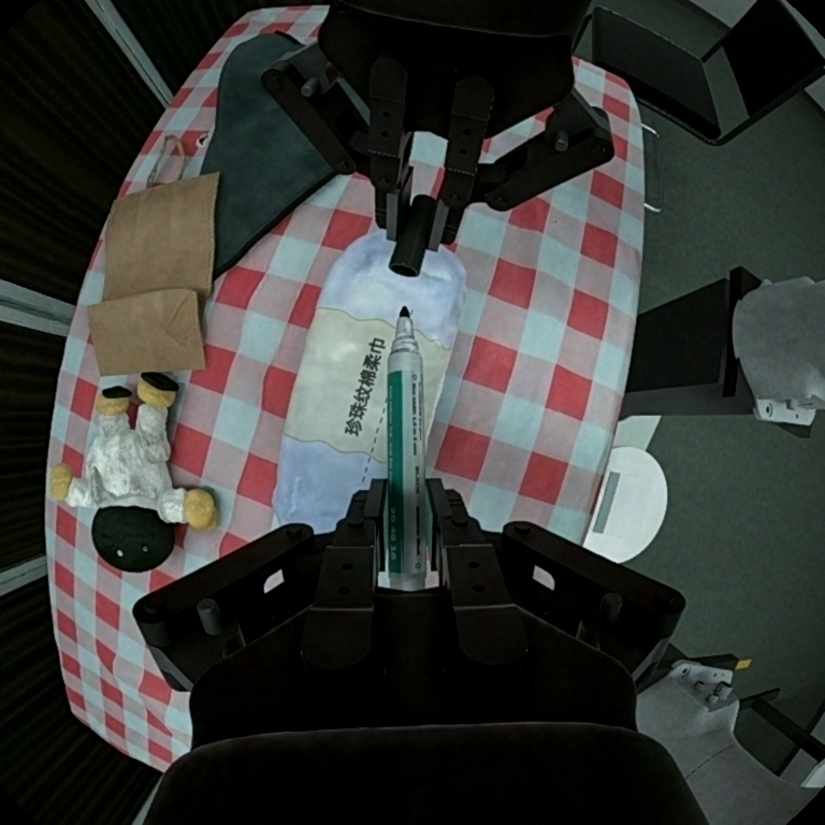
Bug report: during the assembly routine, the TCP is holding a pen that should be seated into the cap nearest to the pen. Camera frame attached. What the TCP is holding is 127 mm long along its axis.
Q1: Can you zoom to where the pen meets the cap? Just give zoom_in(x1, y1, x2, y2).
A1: zoom_in(360, 240, 490, 370)
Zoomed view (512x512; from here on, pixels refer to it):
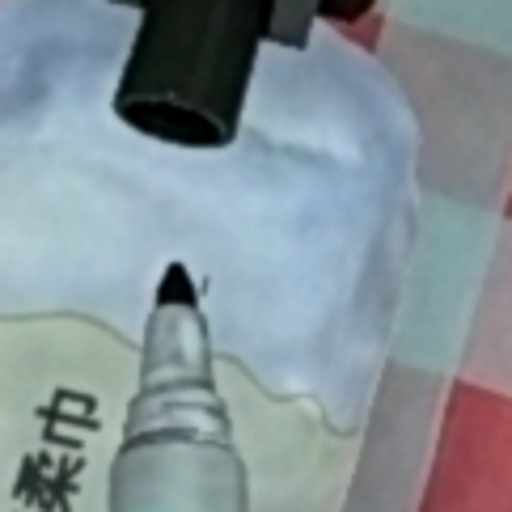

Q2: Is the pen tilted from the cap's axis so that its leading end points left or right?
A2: Left

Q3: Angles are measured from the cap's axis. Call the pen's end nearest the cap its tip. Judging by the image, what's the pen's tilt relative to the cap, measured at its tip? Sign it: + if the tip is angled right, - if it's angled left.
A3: -14°

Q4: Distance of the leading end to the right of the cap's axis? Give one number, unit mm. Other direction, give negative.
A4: 5.4

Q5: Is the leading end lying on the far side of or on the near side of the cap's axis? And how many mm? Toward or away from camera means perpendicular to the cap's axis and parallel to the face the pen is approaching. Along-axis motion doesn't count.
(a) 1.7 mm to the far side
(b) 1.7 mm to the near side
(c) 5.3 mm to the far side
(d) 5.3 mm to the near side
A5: d

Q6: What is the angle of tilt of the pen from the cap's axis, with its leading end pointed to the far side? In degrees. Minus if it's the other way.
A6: 16

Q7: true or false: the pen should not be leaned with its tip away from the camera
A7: true

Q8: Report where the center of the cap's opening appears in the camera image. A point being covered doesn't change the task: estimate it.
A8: (172, 122)

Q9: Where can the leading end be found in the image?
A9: (175, 263)

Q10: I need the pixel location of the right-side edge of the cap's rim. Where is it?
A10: (221, 136)

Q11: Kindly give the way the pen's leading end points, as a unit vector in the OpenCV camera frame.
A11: [-0.02, -0.97, 0.25]

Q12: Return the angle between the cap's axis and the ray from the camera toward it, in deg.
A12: 69

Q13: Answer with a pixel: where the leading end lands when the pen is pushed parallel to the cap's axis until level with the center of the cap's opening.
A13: (218, 120)
